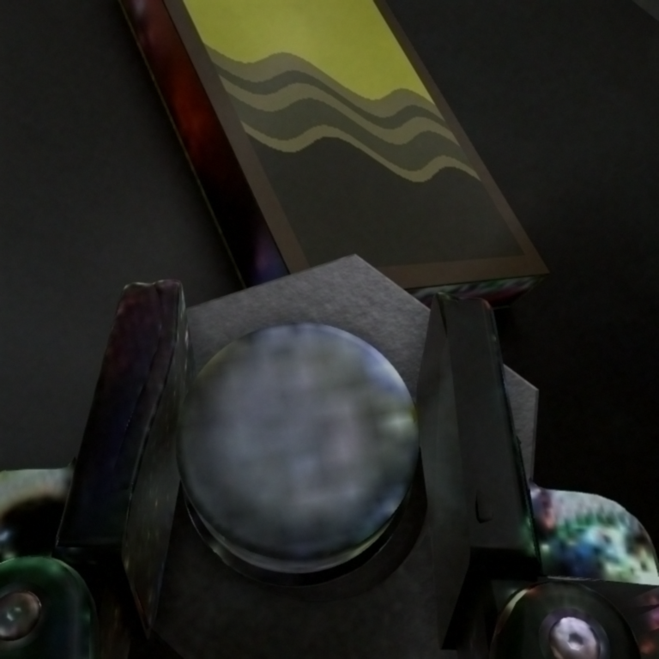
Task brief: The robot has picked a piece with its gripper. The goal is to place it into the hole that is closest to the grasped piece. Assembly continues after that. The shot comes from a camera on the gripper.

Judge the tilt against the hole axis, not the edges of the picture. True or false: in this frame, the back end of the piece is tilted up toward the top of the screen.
True
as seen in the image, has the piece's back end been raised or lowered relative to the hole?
it's been raised.
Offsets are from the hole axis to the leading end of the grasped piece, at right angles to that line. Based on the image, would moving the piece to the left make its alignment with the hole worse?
Yes
